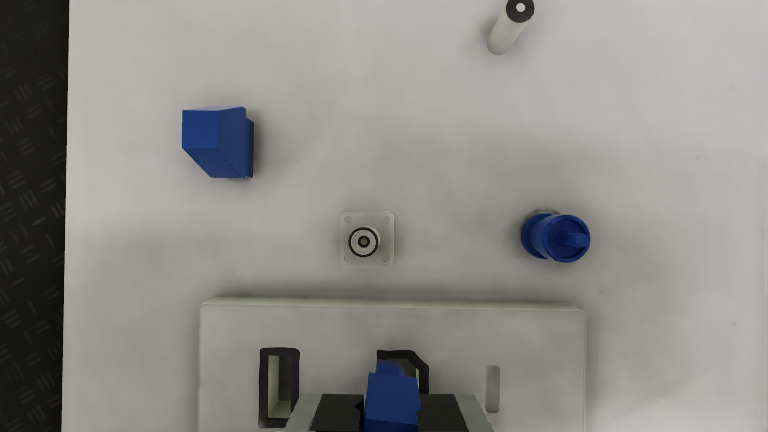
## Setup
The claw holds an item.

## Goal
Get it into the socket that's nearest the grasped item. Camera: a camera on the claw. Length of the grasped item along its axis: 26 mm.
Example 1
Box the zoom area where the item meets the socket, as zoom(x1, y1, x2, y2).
zoom(330, 262, 500, 432)
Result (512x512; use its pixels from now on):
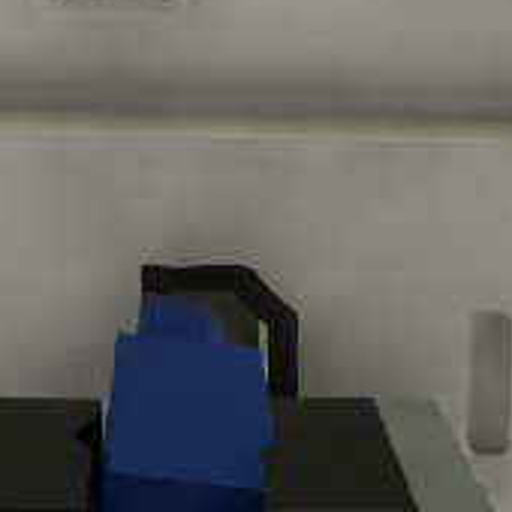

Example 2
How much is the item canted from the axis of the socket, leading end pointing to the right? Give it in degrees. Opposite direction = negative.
-1

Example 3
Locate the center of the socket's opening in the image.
(217, 383)

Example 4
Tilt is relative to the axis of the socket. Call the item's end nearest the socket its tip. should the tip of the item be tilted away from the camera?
yes

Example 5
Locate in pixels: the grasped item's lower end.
(172, 379)

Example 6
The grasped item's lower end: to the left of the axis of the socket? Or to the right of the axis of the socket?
left

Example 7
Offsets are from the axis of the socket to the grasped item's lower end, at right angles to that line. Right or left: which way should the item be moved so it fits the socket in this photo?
right

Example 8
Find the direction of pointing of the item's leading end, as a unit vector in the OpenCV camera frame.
[0.00, -0.13, 0.99]

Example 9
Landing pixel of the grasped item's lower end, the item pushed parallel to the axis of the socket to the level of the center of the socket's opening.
(173, 344)

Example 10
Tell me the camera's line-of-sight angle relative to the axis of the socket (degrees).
27

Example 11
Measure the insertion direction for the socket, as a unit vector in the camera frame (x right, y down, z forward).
[0.02, 0.01, 1.00]

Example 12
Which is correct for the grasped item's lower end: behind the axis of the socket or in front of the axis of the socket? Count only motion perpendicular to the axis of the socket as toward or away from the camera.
in front

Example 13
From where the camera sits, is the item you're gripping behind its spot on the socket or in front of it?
In front
